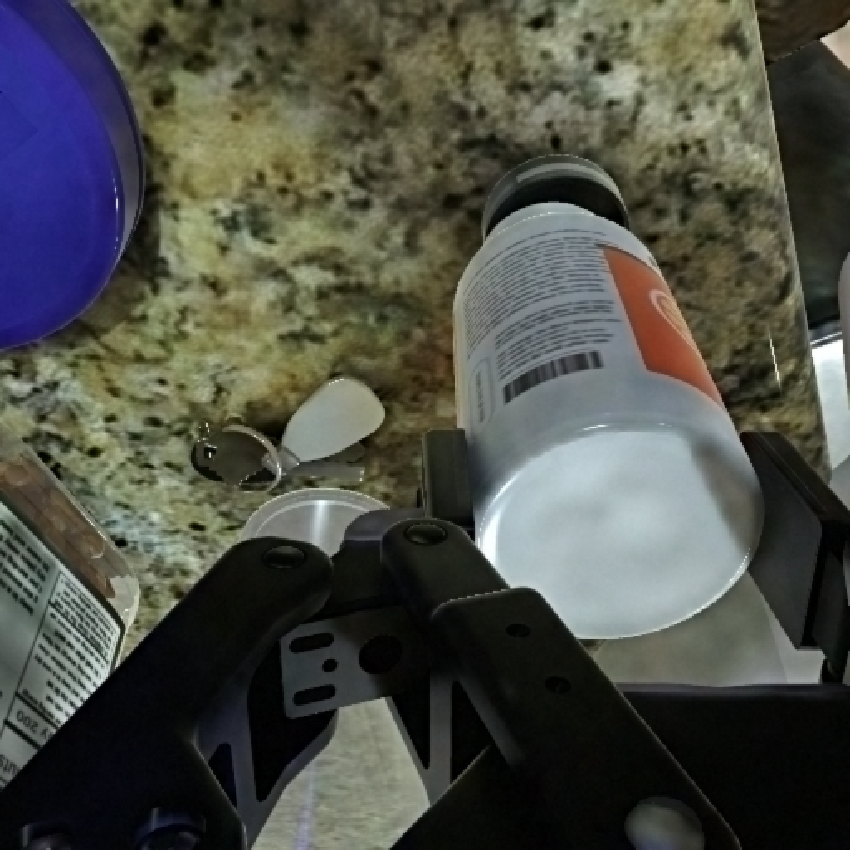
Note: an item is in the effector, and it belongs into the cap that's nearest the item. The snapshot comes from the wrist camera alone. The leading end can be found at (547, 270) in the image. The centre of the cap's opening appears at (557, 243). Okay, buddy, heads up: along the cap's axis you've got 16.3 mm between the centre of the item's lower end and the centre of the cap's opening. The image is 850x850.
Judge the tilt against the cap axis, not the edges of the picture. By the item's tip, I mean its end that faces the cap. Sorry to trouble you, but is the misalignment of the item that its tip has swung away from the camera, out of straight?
Yes

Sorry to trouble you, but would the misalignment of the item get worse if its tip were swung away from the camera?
Yes

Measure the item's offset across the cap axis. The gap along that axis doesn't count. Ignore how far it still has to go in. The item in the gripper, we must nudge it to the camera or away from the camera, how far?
Away from the camera, 3.1 mm.

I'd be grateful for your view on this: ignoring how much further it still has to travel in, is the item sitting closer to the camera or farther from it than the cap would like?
closer

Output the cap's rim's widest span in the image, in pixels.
139 px

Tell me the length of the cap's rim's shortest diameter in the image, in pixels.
116 px

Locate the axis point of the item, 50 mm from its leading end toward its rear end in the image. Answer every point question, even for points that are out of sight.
(572, 372)

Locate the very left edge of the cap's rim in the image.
(490, 260)

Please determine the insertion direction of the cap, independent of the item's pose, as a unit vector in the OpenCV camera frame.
[-0.01, -0.67, 0.74]

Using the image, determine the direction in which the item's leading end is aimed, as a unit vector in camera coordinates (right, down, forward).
[0.00, -0.58, 0.82]

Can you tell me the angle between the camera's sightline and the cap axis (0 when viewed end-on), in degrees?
32°

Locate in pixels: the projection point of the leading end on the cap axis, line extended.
(565, 276)

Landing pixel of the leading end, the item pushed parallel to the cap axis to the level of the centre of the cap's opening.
(541, 237)

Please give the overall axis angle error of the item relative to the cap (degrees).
7°
